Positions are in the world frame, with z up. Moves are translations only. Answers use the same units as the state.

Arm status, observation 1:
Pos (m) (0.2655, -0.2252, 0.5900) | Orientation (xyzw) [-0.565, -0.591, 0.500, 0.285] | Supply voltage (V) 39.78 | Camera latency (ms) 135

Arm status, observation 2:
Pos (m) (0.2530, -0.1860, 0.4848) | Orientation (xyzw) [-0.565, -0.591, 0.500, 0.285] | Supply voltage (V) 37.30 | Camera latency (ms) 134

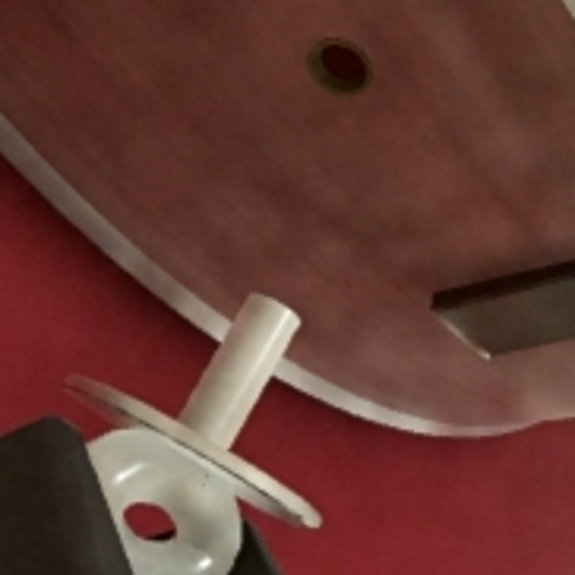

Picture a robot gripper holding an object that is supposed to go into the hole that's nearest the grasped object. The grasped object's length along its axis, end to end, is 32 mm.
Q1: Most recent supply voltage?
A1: 37.30 V

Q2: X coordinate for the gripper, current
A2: 0.2530 m

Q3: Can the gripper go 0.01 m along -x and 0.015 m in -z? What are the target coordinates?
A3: (0.2430, -0.1860, 0.4698)
